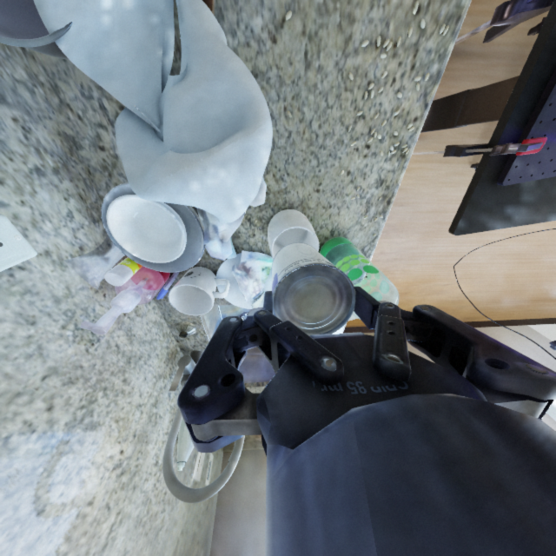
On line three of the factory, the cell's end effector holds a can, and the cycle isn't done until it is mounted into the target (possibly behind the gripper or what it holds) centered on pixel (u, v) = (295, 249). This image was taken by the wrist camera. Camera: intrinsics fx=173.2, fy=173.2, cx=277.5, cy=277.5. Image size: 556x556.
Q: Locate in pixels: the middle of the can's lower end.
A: [297, 267]
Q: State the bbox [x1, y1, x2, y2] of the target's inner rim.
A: [272, 228, 317, 268]
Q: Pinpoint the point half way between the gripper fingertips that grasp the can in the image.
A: [310, 293]
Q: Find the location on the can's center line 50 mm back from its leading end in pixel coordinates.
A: [302, 279]
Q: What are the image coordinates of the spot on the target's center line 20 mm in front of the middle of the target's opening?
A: [296, 255]
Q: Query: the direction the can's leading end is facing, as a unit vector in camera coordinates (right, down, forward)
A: [-0.03, -0.35, 0.94]
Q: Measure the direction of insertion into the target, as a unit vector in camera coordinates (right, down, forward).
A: [-0.07, -0.58, 0.81]
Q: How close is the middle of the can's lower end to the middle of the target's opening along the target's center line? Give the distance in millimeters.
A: Can't tell exactly at this size: about 37 to 70 mm. A closer look would help.
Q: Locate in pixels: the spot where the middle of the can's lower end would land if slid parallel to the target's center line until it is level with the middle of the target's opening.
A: [291, 248]
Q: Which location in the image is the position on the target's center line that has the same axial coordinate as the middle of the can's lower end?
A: [301, 269]
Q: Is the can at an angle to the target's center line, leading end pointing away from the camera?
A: Yes
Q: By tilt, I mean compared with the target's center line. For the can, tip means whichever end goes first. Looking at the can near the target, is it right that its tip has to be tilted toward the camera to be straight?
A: Yes
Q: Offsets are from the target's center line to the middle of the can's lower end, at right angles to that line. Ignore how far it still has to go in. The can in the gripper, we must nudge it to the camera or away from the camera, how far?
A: Away from the camera, 6.2 mm.
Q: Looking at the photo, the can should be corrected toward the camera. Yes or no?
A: No
